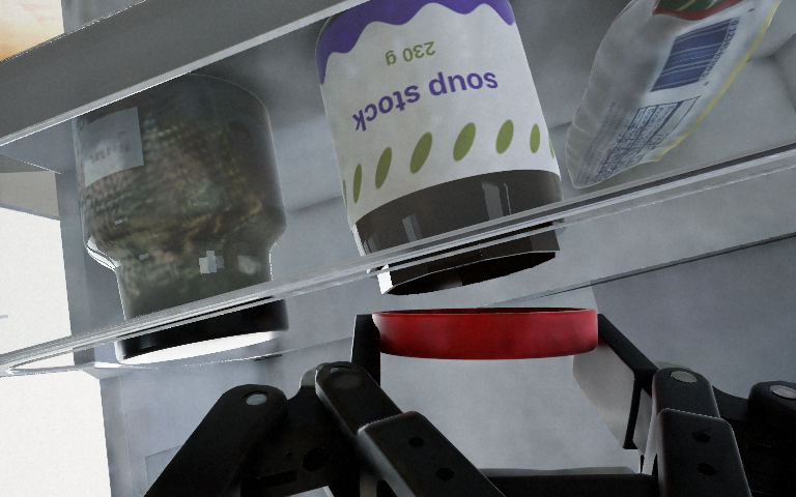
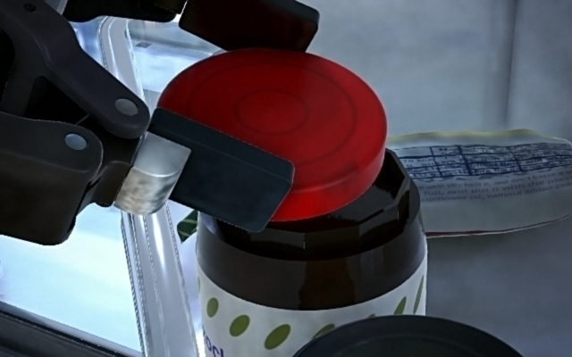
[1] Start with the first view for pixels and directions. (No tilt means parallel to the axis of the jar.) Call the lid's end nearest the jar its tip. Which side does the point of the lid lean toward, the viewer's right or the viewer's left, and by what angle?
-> The viewer's right, 11°

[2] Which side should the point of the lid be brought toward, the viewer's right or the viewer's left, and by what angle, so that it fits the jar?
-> The viewer's left, 11°

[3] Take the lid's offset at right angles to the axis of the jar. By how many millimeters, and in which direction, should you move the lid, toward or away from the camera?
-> 10.4 mm away from the camera

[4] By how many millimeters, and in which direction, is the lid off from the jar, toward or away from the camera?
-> 10.4 mm toward the camera

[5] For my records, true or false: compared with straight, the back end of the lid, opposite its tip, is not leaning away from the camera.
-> False

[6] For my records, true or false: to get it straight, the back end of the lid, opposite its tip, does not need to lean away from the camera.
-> True

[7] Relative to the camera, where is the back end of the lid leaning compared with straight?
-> Away from the camera

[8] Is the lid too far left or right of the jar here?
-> right

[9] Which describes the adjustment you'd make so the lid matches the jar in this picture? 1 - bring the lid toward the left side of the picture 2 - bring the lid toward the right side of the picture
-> 1
